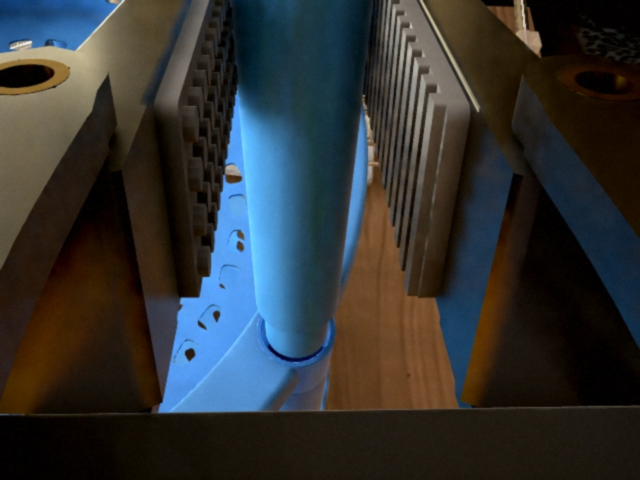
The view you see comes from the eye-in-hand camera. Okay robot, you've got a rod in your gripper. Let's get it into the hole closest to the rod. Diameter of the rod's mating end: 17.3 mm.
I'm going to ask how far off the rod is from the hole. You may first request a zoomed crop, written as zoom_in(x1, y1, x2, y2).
zoom_in(180, 200, 400, 420)
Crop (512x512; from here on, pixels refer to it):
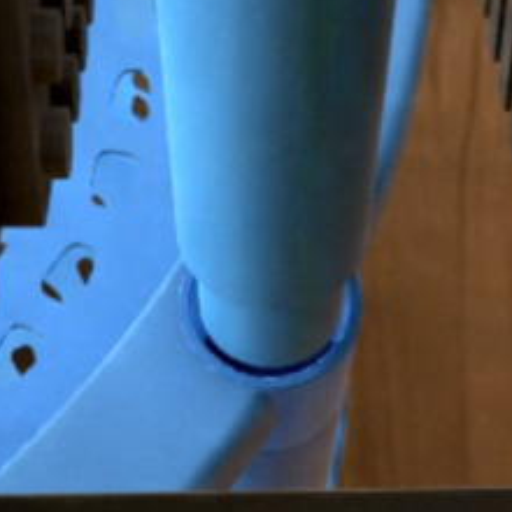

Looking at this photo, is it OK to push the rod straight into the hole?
Not yet. Tilt the rod's rear end 7° toward the camera, pivoting on its leading end. Shift the rod 2 mm away from the camera. Then push it straight in.
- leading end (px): (271, 304)
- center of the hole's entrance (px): (270, 299)
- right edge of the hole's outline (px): (349, 302)
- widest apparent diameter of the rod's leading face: 143 px
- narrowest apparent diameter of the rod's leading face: 127 px
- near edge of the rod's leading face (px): (269, 370)
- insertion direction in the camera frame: [-0.04, 0.47, 0.88]
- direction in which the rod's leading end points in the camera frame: [-0.04, 0.58, 0.81]
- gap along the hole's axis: 3 mm
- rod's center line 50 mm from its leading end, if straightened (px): (278, 113)
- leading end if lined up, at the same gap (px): (270, 290)
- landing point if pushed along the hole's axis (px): (271, 313)
